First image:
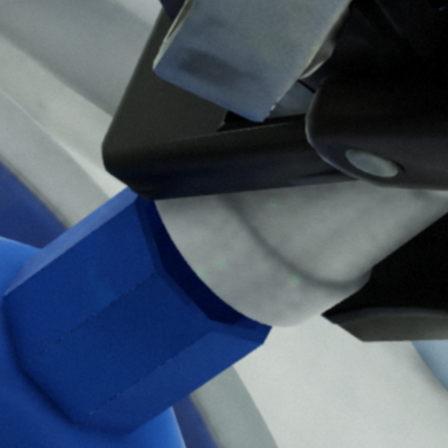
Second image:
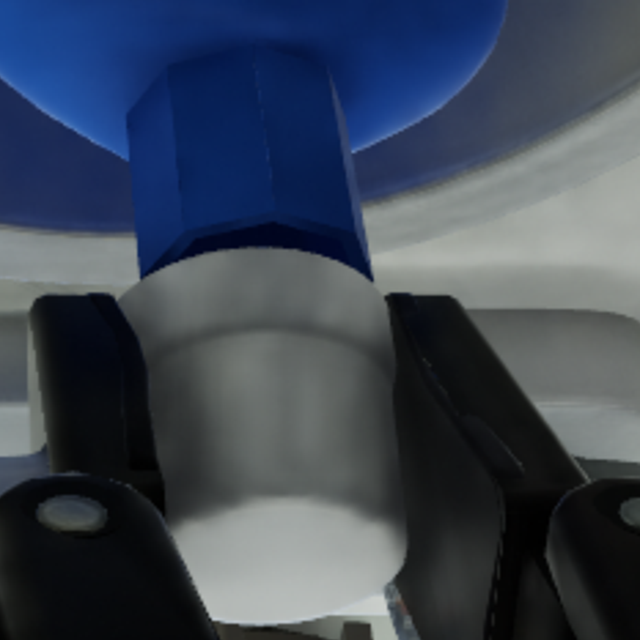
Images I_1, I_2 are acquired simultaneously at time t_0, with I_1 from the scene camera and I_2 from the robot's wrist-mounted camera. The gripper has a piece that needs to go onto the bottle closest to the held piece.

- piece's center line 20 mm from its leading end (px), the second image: [268, 534]
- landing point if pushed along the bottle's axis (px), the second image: [239, 309]

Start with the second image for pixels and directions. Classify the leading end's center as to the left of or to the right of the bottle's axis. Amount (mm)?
left, 2 mm

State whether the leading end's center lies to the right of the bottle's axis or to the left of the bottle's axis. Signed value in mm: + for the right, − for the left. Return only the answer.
-2
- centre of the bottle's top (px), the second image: [256, 281]
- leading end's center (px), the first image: [236, 212]
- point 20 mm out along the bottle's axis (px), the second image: [284, 483]

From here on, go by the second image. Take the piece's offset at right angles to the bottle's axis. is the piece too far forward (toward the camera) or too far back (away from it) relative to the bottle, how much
too far back, 4 mm

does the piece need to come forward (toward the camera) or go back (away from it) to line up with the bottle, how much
forward, 4 mm
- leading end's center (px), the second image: [243, 334]
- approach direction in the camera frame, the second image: [0.01, -0.78, 0.63]
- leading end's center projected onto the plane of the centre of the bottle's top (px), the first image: [217, 226]

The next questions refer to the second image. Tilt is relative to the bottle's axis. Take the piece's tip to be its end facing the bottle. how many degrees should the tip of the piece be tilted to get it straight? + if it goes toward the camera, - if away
+2°
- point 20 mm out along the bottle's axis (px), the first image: [360, 149]
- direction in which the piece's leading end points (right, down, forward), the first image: [-0.72, 0.47, 0.52]
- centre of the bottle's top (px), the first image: [210, 253]
